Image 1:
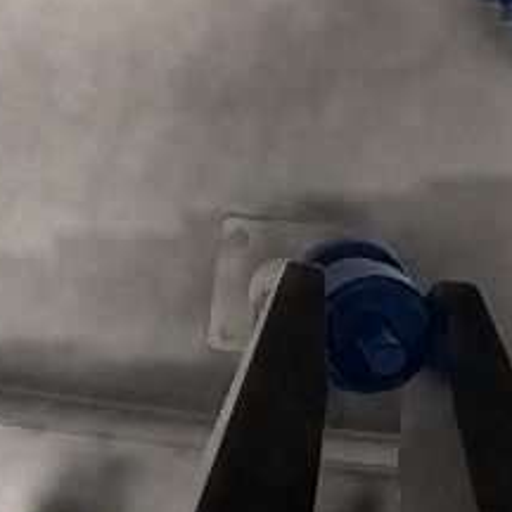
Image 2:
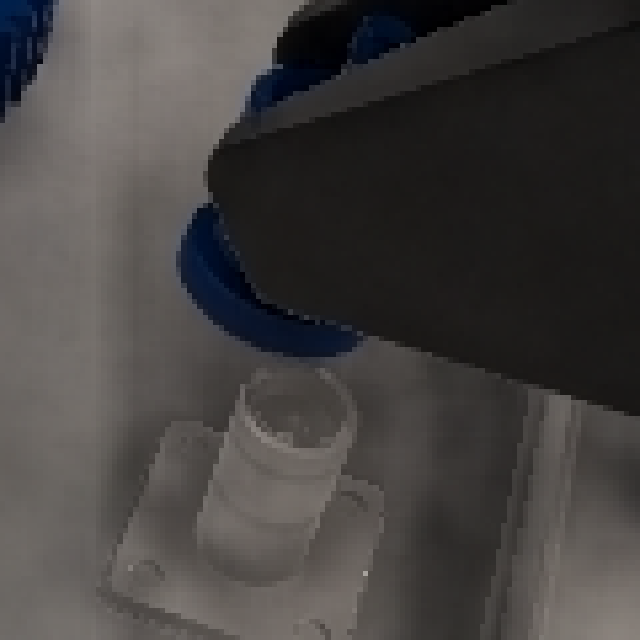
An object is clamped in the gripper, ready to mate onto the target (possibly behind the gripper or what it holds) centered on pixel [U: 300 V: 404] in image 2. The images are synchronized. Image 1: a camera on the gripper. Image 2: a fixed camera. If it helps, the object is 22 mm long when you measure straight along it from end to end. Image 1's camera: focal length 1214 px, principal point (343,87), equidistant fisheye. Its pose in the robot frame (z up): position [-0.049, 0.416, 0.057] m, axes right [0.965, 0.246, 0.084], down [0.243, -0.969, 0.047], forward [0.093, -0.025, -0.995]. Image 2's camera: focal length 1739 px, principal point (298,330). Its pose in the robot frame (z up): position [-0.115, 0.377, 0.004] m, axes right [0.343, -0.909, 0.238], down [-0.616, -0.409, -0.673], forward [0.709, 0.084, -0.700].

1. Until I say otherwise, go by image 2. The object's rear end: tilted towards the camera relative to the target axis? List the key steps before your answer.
If it were straight, the object would be seen about 47° from end-on
It's seen about 53° from end-on
Its rear end leans 53 - 47 = 6° away from the camera, so its leading end points towards the camera
So: no
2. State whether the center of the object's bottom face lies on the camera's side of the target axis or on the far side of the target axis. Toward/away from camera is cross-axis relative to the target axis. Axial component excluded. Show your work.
Image 2: leading end at (275,290), target at (300,404)
Image 1: leading end at (346,295), target at (286,317)
Let g be the gap along the axis, d the offset away from image 2's camera, and s the offset to the right in image 2
s ≈ -4.2 mm
In image 2 it looks 6.7 mm out along the axis: 0.69 g + 0.73 d + 0.02 s = 6.7
In image 1 it looks 7.0 mm across the axis (right is positive): 0.96 d - 0.27 s = 7.0
Solving: g = 3.4 mm, d = 6.1 mm
So: far side
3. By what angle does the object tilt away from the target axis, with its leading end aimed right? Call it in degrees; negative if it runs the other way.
-4
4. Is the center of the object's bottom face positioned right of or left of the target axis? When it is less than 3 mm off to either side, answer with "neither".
left
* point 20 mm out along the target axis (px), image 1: (294,364)
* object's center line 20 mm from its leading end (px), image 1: (384,355)
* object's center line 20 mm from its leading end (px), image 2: (381,50)
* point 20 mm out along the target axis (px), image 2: (382,186)
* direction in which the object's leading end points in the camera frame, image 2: [-0.33, 0.72, 0.61]
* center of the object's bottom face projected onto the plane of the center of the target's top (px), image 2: (264,323)
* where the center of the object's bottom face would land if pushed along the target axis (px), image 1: (343,288)
